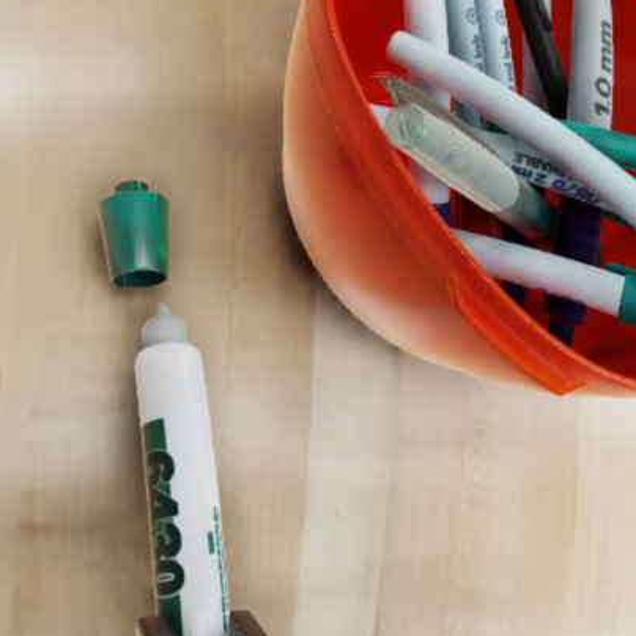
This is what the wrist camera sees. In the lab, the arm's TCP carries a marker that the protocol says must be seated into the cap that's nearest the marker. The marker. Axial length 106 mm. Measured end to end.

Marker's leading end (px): [160, 303]
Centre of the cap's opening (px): [139, 279]
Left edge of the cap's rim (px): [113, 281]
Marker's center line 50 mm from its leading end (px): [181, 485]
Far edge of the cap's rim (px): [140, 287]
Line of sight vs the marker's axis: 64°
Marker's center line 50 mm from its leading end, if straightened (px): [174, 489]
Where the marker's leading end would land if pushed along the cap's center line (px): [158, 282]
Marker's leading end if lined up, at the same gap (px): [141, 300]

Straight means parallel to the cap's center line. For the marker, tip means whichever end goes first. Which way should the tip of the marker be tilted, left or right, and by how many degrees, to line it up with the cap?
Right, 2 degrees

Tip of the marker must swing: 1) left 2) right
2

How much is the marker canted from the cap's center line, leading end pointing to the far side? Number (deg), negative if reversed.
10

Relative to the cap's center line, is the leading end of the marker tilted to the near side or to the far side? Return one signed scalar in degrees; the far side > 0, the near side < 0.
10
